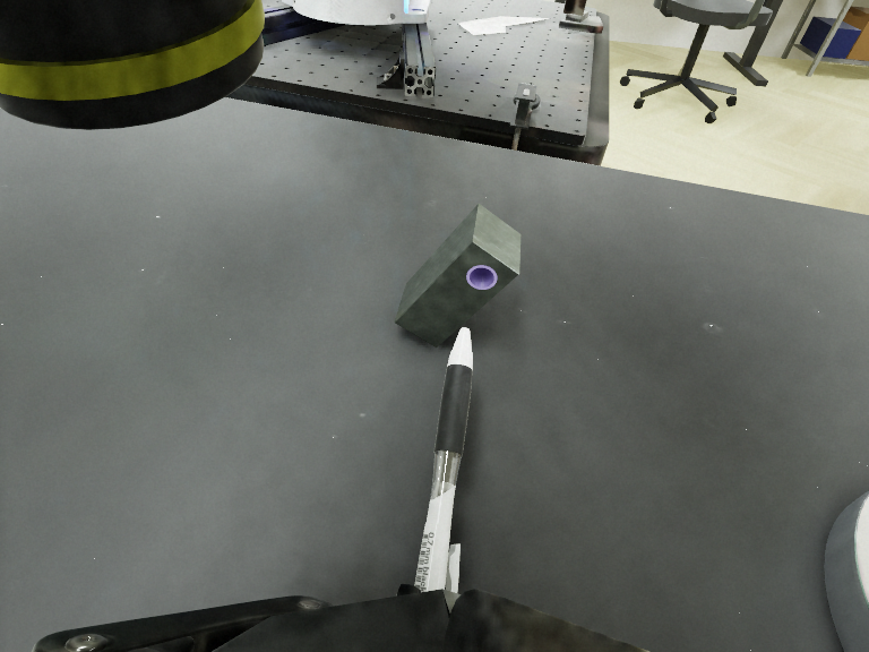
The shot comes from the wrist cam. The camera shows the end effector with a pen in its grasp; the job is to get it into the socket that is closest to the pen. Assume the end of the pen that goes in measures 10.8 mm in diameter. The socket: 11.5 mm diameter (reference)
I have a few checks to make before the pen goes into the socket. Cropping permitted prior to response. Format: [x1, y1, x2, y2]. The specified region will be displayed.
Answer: [350, 200, 570, 420]
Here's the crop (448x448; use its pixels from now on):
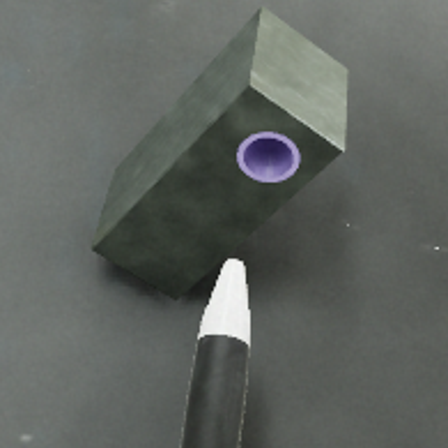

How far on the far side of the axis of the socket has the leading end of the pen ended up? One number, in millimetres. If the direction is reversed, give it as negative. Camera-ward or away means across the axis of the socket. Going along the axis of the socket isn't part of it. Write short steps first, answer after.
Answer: Leading end at (234, 263), socket at (268, 157)
Gap along the axis ≈ 33.3 mm
Pushed straight in, it lands at (249, 164)
Its miss has a component of 9.3 px farther from the camera
Scale that way ≈ 3.45 px/mm
Offset = 9.3 / 3.45 = 2.7 mm
Final answer: +2.7

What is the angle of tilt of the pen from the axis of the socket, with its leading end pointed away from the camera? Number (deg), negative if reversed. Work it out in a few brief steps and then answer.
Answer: If it were straight, the pen would be seen about 44° from end-on
It's seen about 61° from end-on
Its rear end leans 61 - 44 = 17° farther from the camera, so its leading end points closer to the camera
Final answer: -17

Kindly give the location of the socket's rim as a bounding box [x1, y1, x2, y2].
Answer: [243, 137, 293, 177]

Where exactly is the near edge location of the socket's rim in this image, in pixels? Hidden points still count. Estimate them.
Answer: (271, 137)

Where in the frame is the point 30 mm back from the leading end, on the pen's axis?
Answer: (216, 399)

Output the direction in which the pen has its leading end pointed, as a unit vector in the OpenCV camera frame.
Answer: [0.15, -0.87, 0.48]

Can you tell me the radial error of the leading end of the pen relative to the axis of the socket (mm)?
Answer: 5.0 mm
